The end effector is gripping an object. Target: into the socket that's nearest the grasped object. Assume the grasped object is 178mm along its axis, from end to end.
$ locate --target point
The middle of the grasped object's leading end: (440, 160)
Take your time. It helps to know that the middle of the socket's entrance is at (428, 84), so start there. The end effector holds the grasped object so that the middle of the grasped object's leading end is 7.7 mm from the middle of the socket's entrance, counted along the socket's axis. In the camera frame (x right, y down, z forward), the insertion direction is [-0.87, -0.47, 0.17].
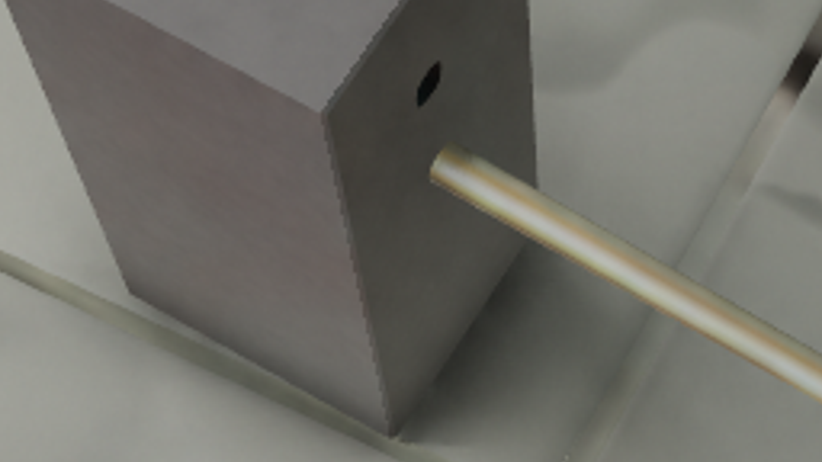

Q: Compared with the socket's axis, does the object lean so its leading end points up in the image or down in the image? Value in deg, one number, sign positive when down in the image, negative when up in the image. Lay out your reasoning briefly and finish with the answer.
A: Leading end at (440, 160)
30 mm back along its center line: (687, 301)
If it were straight, that would be at (689, 291)
The difference has a component of 10.1 px down in the image
At about 9.71 px/mm, that's 10.1 / 9.71 = 1.0 mm
Its rear end leans asin(1.0 / 30) = 2° that way, so its leading end points up in the image
So: -2

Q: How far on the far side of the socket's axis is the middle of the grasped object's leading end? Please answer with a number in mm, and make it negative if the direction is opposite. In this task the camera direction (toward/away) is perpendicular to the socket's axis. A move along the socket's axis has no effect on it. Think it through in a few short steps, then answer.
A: Leading end at (440, 160), socket at (428, 84)
Gap along the axis ≈ 7.7 mm
Pushed straight in, it lands at (378, 127)
Its miss has a component of 25.4 px closer to the camera
Scale that way ≈ 2.95 px/mm
Offset = 25.4 / 2.95 = 8.6 mm
So: -8.6

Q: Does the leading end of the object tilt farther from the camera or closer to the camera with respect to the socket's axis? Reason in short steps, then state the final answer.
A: Leading end at (440, 160)
30 mm back along its center line: (687, 301)
If it were straight, that would be at (689, 291)
The difference has a component of 3.3 px farther from the camera
At about 1.75 px/mm, that's 3.3 / 1.75 = 1.9 mm
Its rear end leans asin(1.9 / 30) = 4° that way, so its leading end points closer to the camera
So: Closer

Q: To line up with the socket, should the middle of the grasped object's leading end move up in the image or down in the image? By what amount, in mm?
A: Up, 6.6 mm

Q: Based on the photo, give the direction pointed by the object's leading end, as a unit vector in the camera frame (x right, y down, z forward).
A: [-0.86, -0.50, 0.11]
